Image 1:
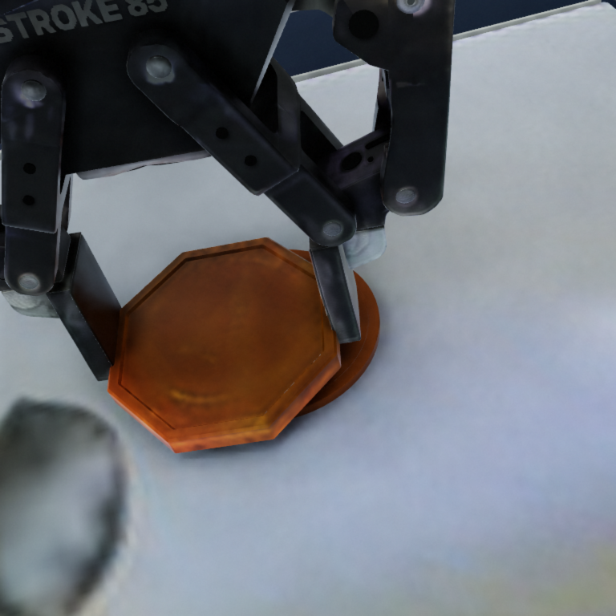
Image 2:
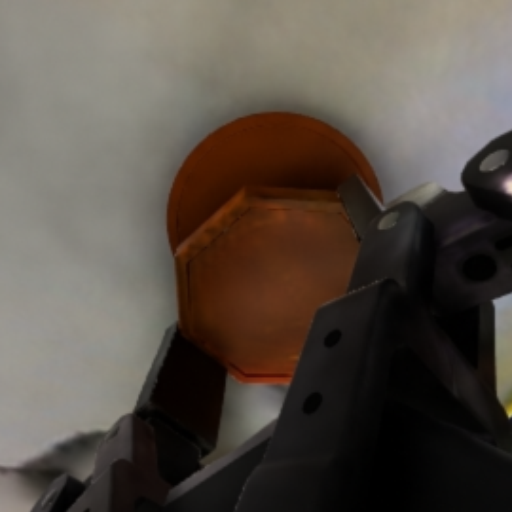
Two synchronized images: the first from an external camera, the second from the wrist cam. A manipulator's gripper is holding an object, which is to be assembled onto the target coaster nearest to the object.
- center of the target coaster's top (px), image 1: [266, 325]
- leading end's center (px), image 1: [228, 346]
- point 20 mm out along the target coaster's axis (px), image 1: [254, 277]
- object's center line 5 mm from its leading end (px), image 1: [223, 336]
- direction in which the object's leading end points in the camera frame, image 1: [0.20, 0.60, 0.78]
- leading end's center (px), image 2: [286, 290]
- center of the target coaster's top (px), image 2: [276, 228]
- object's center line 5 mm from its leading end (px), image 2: [287, 299]
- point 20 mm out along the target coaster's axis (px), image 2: [279, 250]
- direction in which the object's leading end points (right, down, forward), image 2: [-0.08, -0.50, 0.86]
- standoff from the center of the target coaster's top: 8 mm
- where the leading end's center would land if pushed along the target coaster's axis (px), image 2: [284, 279]
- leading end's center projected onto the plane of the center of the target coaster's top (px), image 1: [233, 365]
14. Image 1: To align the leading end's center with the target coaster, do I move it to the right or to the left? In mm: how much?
right, 12 mm
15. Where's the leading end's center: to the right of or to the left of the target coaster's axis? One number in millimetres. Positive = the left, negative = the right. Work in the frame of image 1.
12
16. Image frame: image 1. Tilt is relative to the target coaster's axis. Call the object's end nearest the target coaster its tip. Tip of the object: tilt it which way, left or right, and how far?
5° to the left
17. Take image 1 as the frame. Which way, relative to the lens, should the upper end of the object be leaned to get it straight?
Away from the lens
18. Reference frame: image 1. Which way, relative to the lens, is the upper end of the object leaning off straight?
Toward the lens
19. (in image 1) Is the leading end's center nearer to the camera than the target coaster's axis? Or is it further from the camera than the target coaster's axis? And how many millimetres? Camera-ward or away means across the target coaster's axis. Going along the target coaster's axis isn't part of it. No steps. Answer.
nearer, 12 mm
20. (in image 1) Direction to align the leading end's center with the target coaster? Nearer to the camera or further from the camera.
further
